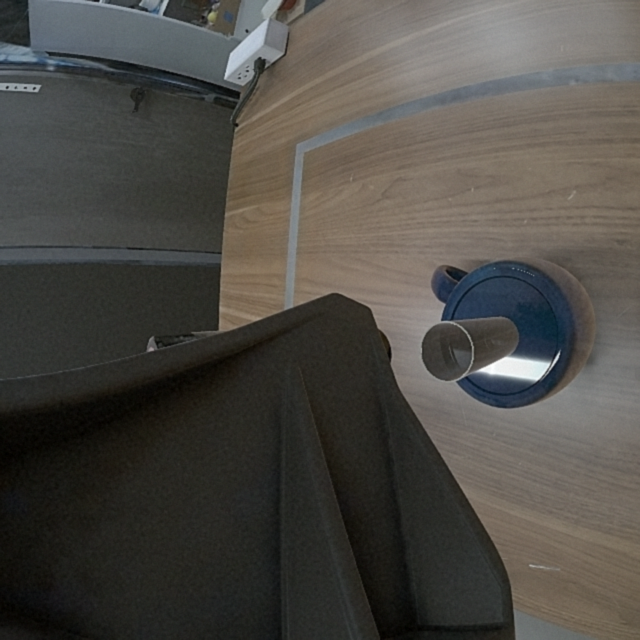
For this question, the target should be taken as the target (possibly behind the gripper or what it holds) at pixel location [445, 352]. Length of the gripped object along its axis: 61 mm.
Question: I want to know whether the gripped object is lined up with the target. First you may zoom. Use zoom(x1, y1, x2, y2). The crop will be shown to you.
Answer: zoom(280, 240, 500, 460)
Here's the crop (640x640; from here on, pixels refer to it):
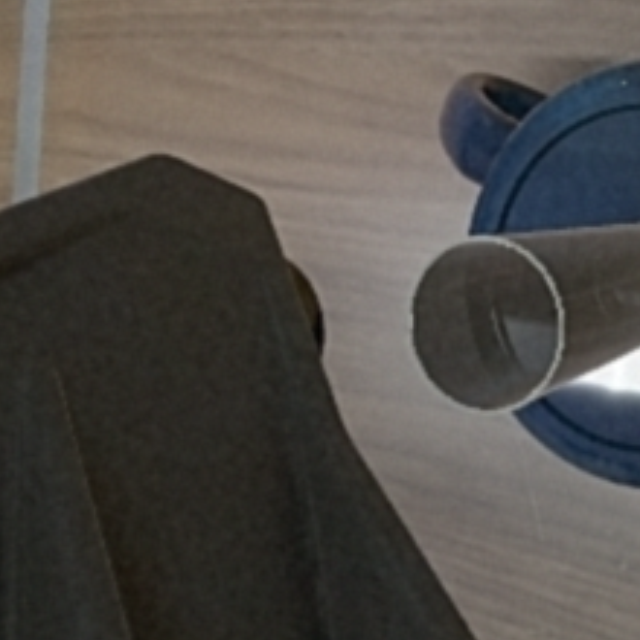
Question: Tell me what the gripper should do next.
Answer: Move the gripped object 4.4 mm toward the bottom of the picture and 14.9 mm to the near side. Then push it straight in.
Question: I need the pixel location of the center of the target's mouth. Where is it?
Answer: (481, 326)
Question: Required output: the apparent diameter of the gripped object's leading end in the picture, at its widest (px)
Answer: 158 px
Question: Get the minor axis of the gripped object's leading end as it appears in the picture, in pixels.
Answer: 120 px
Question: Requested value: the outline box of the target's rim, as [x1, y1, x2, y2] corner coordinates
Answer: [409, 240, 559, 409]
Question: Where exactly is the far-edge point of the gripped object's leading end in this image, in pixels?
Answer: (208, 340)
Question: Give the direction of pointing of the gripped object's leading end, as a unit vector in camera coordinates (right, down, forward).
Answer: [0.75, -0.04, 0.66]
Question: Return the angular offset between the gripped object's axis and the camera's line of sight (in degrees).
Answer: 40 degrees
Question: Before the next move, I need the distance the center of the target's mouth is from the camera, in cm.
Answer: 10.3 cm
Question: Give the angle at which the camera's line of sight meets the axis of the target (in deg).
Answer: 28 degrees
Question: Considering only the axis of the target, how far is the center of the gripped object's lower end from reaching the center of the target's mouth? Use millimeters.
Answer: 17.4 mm
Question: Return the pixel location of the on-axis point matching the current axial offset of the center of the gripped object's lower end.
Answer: (395, 348)
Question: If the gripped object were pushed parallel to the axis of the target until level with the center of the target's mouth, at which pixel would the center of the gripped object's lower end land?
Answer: (360, 311)
